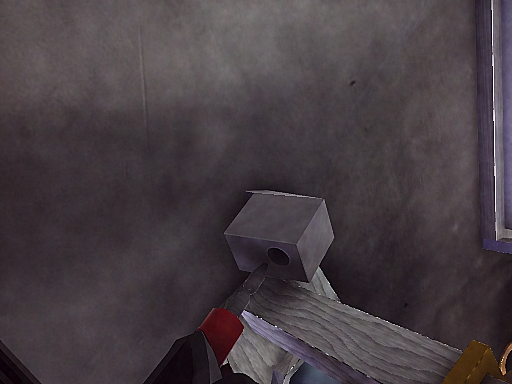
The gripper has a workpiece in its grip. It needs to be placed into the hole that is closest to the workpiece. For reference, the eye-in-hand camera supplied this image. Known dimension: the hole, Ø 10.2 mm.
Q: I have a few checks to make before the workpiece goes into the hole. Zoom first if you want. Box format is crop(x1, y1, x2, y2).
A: crop(230, 190, 330, 290)
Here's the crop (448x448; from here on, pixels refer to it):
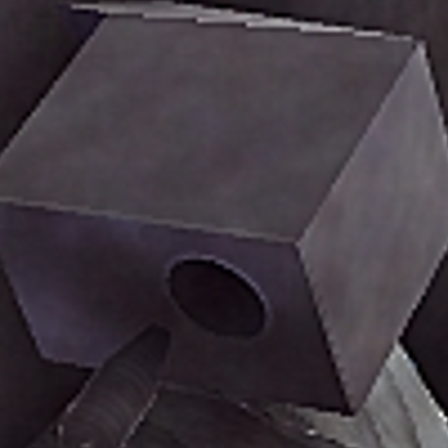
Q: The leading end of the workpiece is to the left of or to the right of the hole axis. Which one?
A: Left
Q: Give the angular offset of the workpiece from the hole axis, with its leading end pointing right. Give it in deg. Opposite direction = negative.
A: 1
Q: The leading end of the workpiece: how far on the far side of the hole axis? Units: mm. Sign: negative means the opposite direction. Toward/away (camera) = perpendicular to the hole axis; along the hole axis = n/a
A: 7.8
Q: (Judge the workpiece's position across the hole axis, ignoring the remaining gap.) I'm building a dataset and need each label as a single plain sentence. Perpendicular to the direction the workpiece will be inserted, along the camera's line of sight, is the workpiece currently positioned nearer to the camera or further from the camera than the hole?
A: It is positioned further from the camera.
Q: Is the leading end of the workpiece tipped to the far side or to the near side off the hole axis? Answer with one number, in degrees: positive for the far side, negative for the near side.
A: 2
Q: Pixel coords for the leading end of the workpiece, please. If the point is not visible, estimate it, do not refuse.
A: [160, 332]
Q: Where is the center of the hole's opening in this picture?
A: [216, 298]
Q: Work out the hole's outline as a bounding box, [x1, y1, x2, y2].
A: [167, 258, 266, 338]
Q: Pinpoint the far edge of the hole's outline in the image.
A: [199, 325]
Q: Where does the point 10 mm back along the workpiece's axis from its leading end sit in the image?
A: [111, 405]
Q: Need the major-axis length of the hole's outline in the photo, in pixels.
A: 110
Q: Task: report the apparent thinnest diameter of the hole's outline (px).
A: 63
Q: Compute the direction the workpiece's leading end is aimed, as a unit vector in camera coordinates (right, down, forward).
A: [0.47, -0.58, 0.67]
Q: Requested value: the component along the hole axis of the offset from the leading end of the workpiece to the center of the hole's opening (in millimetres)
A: 1.3
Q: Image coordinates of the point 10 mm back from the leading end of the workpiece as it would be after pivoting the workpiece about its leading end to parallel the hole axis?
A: [111, 408]
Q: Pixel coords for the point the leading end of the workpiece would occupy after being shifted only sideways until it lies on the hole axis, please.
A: [210, 308]
